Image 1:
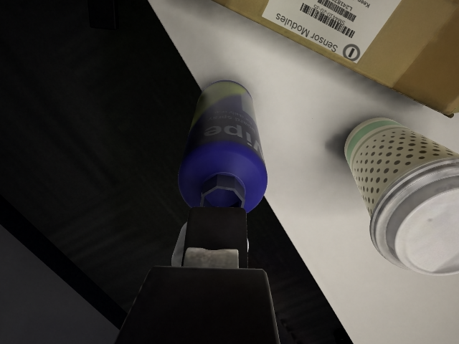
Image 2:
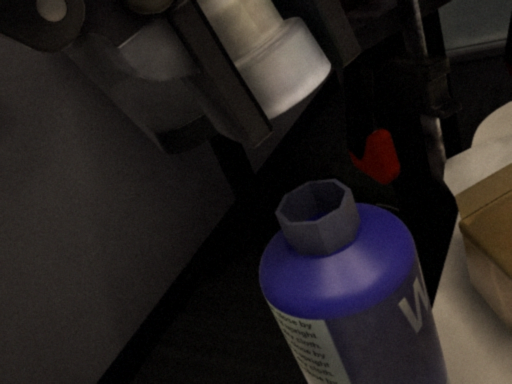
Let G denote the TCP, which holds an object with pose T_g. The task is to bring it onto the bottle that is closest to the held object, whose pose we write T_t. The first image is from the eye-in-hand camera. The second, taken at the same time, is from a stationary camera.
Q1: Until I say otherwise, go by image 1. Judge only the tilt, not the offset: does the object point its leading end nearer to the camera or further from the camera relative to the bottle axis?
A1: Nearer
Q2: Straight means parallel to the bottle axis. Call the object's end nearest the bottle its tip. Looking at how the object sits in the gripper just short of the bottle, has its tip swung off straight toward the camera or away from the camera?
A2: Its tip has swung 10° toward the camera.
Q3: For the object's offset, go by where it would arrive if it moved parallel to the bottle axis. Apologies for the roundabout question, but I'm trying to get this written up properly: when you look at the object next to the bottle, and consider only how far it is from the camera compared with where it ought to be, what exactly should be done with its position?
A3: Move it farther from the camera
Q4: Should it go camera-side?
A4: No.
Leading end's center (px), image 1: (214, 240)
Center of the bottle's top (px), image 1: (222, 205)
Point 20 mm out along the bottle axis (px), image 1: (221, 230)
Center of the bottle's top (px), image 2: (312, 201)
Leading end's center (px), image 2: (285, 94)
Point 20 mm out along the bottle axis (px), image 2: (291, 144)
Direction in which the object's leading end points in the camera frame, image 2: [0.56, 0.74, 0.38]
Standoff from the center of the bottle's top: 32.6 mm
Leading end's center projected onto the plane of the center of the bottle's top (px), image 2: (319, 189)
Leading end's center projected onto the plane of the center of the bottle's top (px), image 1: (216, 197)
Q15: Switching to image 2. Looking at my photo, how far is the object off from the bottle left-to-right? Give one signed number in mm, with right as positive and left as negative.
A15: +3.1 mm
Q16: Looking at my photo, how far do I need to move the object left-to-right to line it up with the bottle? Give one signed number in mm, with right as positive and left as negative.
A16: -3.1 mm
